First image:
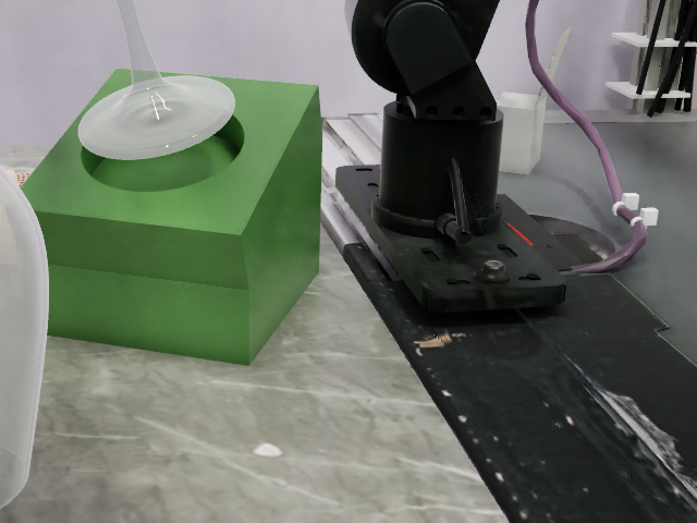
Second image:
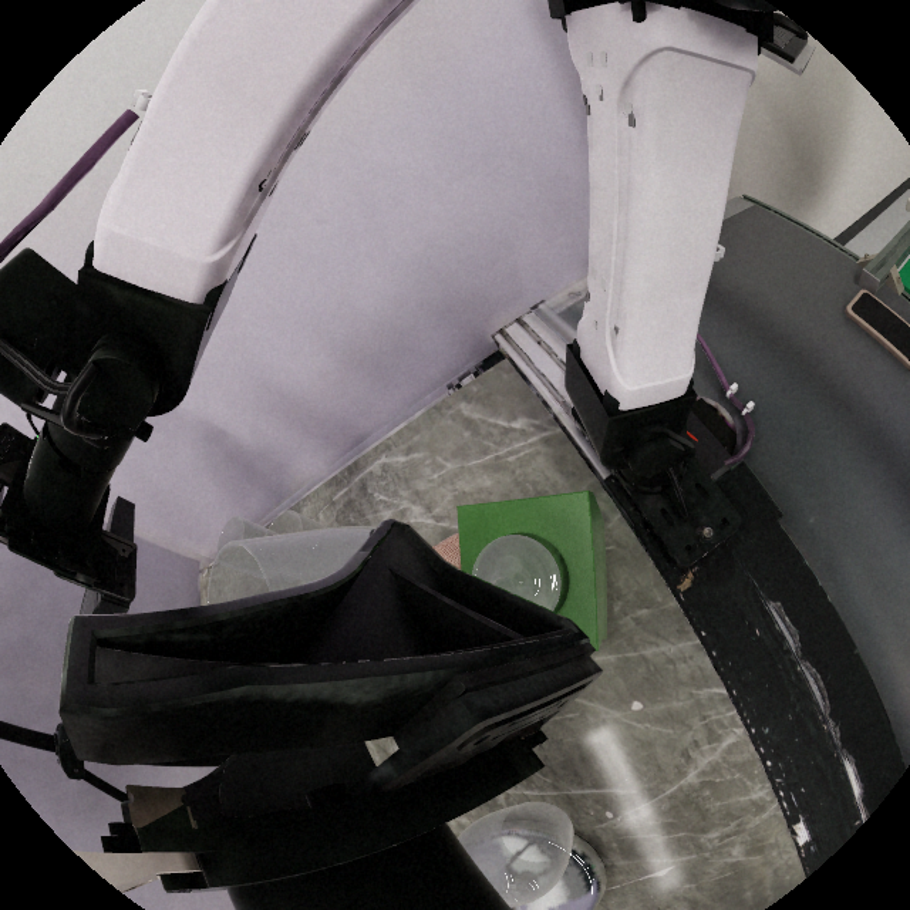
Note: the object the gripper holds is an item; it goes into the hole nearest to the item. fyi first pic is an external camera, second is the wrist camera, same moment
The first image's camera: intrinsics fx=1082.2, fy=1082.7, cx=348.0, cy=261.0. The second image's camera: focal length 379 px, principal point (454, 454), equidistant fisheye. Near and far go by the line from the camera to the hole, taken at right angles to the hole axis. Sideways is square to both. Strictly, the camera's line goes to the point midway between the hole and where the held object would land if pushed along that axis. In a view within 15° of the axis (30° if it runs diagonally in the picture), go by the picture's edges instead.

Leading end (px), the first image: (158, 120)
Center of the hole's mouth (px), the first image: (163, 143)
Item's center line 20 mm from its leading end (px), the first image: (146, 79)
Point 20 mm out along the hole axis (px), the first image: (155, 104)
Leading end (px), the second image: (515, 582)
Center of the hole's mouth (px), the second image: (521, 580)
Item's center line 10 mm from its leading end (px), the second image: (509, 584)
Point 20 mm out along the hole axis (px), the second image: (512, 585)
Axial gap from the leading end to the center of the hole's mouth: 11.7 mm
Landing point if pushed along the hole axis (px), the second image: (520, 580)
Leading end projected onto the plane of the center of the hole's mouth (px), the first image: (162, 142)
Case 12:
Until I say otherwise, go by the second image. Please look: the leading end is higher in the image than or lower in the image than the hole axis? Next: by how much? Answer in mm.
0.6 mm higher
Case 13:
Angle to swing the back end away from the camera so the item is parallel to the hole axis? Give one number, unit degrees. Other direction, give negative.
-5
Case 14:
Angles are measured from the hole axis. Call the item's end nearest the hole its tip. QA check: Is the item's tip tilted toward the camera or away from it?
The tip is tilted 5° toward the camera.
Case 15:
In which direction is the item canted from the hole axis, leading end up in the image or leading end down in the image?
Down
